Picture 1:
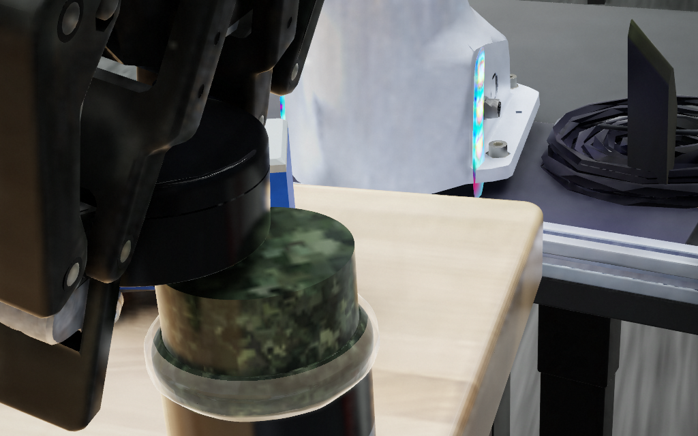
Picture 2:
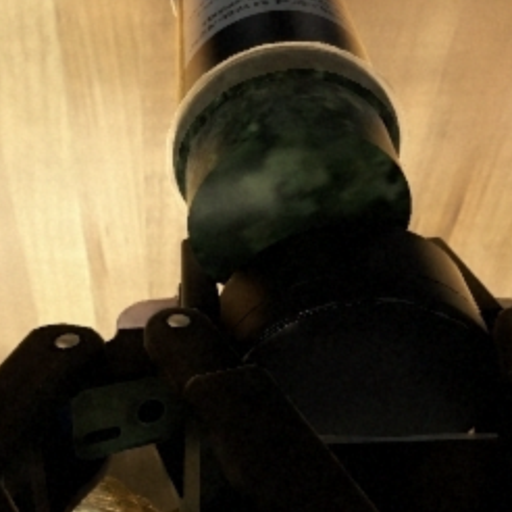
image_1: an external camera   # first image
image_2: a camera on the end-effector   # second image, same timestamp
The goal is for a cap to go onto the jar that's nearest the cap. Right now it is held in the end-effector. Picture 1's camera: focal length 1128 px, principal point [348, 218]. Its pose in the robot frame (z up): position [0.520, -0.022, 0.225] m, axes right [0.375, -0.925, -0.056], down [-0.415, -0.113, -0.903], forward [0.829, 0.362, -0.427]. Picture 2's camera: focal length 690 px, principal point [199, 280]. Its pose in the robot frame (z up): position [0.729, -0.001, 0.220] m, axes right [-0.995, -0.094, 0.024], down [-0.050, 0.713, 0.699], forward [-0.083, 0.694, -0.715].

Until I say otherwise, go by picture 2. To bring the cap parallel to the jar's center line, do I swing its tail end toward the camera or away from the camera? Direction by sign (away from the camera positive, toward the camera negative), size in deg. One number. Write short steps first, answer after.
If it were straight, the cap would be seen about 49° from end-on
It's seen about 45° from end-on
Its tail end leans 49 - 45 = 4° toward the camera, so its leading end points away from the camera
Final answer: +4
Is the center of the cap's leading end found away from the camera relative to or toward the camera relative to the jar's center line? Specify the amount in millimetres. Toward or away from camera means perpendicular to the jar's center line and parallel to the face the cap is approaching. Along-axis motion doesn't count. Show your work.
Picture 2: leading end at [337, 324], jar at [298, 225]
Picture 1: leading end at [145, 226], jar at [253, 249]
Let g be the gap along the axis, d the offset away from picture 2's camera, and s the offset to the right in picture 2
s ≈ 3.3 mm
In picture 2 it looks 20.7 mm out along the axis: 0.65 g + 0.76 d - 0.01 s = 20.7
In picture 1 it looks -20.9 mm across the axis (right is positive): -0.99 d - 0.15 s = -20.9
Solving: g = 7.8 mm, d = 20.6 mm
Final answer: 20.6 mm away
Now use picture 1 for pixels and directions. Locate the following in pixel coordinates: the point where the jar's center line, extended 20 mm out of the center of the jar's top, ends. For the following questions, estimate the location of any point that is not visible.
[244, 158]
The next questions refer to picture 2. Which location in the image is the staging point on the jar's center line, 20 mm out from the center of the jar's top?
[314, 303]
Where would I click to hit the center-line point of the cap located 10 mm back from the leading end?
[346, 361]
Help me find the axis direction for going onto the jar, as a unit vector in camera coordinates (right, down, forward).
[-0.02, -0.70, 0.71]
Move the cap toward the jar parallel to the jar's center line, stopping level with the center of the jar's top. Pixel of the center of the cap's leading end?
[331, 296]
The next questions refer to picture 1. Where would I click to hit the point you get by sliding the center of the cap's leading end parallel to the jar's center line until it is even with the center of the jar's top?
[150, 261]
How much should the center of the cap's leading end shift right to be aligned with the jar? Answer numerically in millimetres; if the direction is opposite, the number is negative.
+20.9
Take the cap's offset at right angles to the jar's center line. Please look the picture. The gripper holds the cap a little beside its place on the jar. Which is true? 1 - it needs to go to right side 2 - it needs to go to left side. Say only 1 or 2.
1
